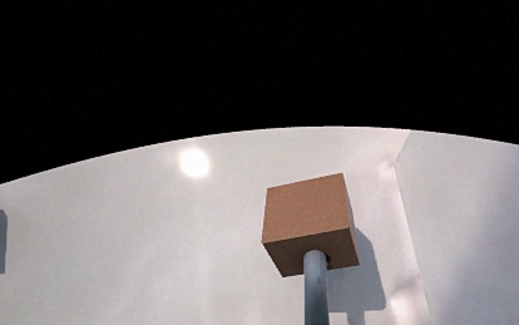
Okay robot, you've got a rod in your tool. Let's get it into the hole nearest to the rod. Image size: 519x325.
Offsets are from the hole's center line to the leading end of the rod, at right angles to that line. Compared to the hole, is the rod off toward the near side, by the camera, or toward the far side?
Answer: Toward the near side, 5 mm.
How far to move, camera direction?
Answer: 5 mm away from the camera.
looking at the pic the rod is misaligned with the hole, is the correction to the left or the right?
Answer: to the right
